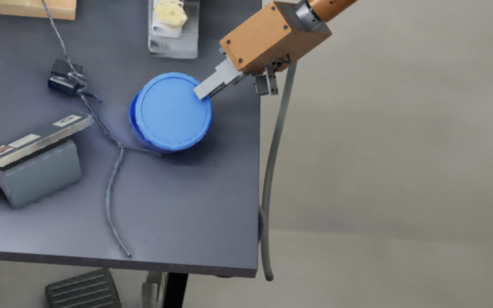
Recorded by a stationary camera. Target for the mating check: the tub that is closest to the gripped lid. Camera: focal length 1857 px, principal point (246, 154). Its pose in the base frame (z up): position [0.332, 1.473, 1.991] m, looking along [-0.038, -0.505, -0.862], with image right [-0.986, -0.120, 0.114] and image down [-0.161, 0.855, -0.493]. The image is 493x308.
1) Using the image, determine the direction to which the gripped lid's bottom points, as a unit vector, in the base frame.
[0.03, -0.19, -0.98]

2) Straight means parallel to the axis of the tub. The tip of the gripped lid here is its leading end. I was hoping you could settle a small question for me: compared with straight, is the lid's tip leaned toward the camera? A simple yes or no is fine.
No

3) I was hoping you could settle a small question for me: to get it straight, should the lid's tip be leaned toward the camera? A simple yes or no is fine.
Yes

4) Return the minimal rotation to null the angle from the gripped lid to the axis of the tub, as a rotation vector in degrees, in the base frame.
[11, 2, 0]

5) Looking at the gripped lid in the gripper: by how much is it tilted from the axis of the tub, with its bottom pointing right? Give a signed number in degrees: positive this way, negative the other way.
-2

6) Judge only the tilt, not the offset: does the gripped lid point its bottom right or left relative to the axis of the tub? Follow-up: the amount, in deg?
2° left

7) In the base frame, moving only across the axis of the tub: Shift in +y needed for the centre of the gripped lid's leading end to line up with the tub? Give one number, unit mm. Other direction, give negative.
-6.7

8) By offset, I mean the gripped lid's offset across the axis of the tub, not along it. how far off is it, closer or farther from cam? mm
closer, 6.8 mm

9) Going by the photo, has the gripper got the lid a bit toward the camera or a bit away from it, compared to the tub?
A bit toward the camera, 6.8 mm.

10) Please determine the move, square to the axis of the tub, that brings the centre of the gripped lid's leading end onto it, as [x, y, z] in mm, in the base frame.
[11.2, -6.7, 0.0]

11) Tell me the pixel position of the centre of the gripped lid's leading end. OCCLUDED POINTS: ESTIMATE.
(173, 112)

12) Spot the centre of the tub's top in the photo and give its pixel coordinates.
(164, 113)

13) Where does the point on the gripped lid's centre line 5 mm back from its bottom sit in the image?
(173, 110)

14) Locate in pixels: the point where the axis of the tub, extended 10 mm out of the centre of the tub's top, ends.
(164, 109)

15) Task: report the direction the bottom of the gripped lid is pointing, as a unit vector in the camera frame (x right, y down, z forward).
[-0.12, 0.32, 0.94]

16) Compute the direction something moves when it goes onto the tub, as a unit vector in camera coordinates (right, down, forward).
[-0.11, 0.49, 0.86]

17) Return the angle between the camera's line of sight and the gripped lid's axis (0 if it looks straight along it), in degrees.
20

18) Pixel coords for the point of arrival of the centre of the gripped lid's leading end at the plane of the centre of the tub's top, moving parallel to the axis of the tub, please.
(172, 119)
